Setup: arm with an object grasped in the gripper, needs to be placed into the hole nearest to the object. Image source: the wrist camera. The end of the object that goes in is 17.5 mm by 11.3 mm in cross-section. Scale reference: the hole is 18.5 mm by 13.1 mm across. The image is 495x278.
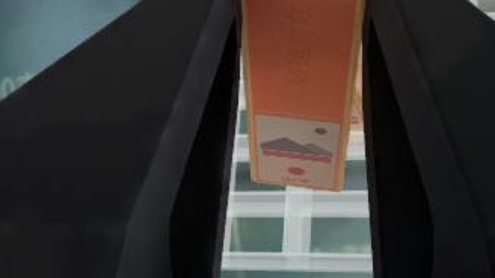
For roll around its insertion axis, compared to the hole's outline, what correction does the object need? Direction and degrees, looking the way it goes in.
Counterclockwise 3.5°
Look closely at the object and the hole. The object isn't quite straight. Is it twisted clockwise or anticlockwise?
clockwise
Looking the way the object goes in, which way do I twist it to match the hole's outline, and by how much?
Counterclockwise, 3.5°
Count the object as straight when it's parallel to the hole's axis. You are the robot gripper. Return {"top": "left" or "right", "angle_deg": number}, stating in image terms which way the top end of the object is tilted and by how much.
{"top": "right", "angle_deg": 13.5}
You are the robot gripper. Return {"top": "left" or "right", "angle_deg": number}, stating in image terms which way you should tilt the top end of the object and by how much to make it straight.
{"top": "left", "angle_deg": 13.5}
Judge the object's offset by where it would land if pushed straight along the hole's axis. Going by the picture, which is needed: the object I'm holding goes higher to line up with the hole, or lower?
lower
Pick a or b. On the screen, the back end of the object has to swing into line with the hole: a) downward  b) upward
a
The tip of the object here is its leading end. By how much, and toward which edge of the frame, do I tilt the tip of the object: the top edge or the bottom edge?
4.2° toward the top edge
